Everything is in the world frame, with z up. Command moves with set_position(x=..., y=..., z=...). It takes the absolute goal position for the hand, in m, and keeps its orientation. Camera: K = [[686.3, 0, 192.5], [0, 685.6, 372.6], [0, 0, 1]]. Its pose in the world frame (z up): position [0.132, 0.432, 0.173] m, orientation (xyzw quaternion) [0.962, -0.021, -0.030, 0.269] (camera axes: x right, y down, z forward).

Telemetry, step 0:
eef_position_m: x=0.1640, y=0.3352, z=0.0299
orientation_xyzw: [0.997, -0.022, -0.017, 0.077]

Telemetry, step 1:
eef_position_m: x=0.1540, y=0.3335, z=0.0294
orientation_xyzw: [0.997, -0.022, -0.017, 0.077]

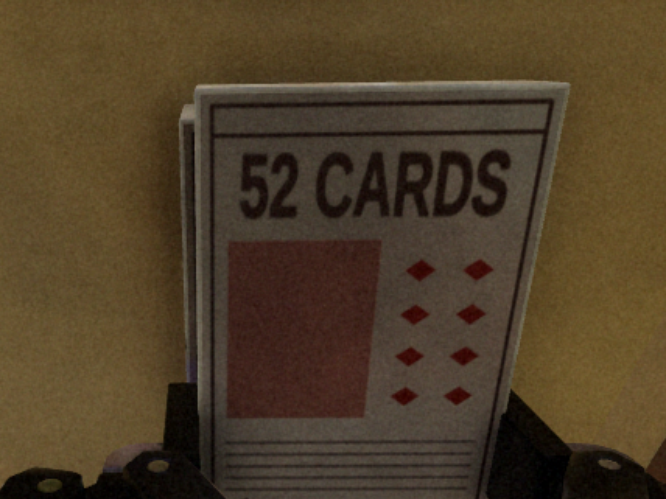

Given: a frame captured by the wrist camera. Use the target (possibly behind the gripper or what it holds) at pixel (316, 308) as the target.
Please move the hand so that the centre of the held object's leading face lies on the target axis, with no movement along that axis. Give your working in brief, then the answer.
Now at x=0.1540, y=0.3335, z=0.0294
Move by x=-0.0044, y=-0.0080, z=0.0000
x: 0.1540 - 0.0044 = 0.1496
y: 0.3335 - 0.0080 = 0.3255
z: 0.0294 + 0.0000 = 0.0294
Answer: set_position(x=0.1496, y=0.3255, z=0.0294)
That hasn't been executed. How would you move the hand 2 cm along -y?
set_position(x=0.1540, y=0.3135, z=0.0294)
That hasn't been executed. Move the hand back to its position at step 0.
set_position(x=0.1640, y=0.3352, z=0.0299)
